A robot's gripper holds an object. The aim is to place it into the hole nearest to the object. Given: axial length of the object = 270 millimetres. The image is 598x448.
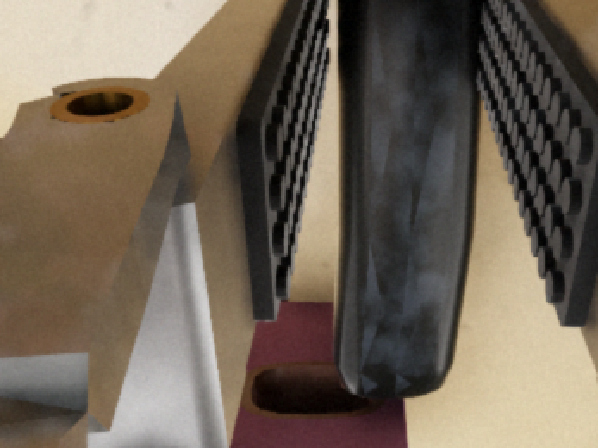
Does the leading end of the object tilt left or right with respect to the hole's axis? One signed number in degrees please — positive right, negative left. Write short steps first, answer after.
Leading end at (391, 386)
50 mm back along its center line: (399, 180)
If it were straight, that would be at (403, 182)
The difference has a component of 4.5 px left
At about 5.44 px/mm, that's 4.5 / 5.44 = 0.8 mm
Its back end leans asin(0.8 / 50) = 1° that way, so its leading end points right
Final answer: 1

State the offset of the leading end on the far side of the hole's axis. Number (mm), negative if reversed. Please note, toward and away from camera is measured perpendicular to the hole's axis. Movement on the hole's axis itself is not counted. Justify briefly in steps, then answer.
Leading end at (391, 386), hole at (312, 388)
Gap along the axis ≈ 1.6 mm
Pushed straight in, it lands at (391, 392)
Its miss has a component of 1.7 px to the near side
Scale that way ≈ 3.14 px/mm
Offset = 1.7 / 3.14 = 0.5 mm
Final answer: -0.5

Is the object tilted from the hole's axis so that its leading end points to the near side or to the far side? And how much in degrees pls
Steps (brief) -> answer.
If it were straight, the object would be seen about 47° from end-on
It's seen about 48° from end-on
Its back end leans 48 - 47 = 1° to the far side, so its leading end points to the near side
Final answer: 1° to the near side

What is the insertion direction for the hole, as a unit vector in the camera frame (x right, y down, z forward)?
[-0.01, 0.85, 0.52]

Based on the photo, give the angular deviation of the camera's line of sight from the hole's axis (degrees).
47

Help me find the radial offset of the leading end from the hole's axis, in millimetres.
17.4
